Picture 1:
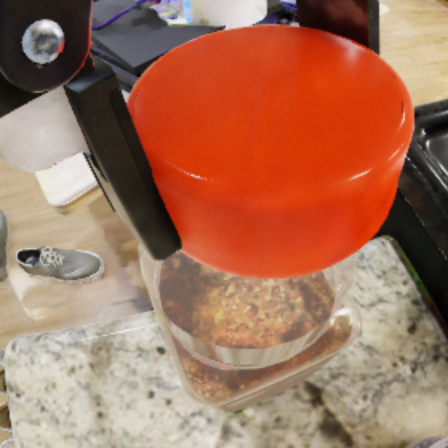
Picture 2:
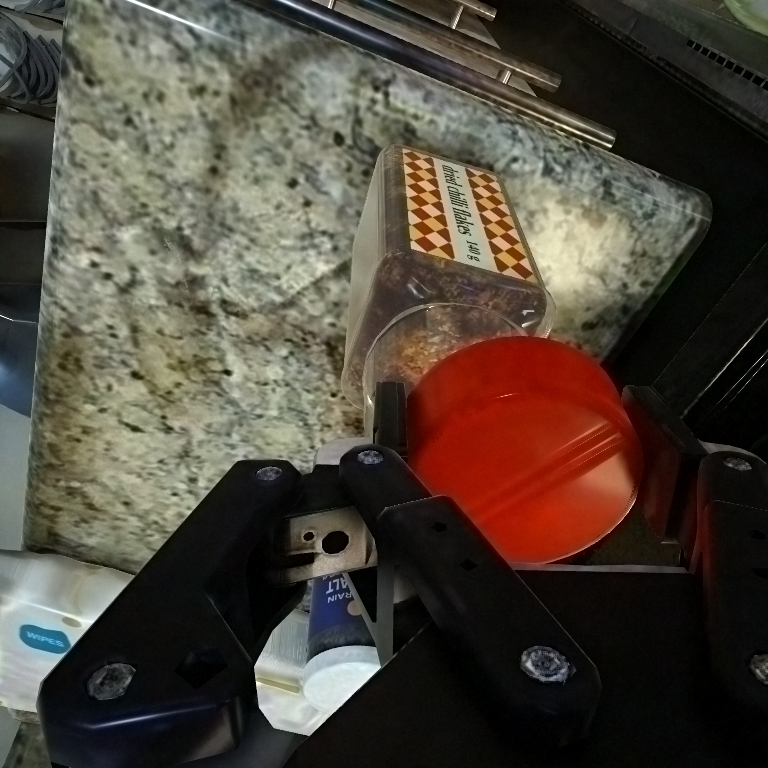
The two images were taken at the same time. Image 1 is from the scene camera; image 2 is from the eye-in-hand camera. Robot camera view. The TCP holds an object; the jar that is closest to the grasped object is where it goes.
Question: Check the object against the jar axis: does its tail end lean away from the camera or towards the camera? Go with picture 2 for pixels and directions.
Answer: towards
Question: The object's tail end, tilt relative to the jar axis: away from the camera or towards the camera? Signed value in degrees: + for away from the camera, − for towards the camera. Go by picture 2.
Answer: -5
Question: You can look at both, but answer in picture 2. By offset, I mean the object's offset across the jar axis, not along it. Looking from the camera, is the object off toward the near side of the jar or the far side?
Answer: Near side
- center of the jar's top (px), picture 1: x=248, y=239
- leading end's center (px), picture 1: x=270, y=164
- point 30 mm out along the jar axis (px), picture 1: x=251, y=149
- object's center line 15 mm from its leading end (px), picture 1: x=269, y=111
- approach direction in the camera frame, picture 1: [-0.03, 0.70, 0.72]
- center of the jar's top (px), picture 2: x=454, y=423
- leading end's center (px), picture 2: x=508, y=432
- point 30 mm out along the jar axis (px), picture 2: x=467, y=505
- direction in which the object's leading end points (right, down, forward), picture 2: [0.01, -0.54, 0.84]
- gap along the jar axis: 11.3 mm
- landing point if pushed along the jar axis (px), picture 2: x=501, y=404
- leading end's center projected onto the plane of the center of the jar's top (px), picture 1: x=267, y=193
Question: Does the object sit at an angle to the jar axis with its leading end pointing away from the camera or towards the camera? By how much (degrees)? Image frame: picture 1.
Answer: 3° towards
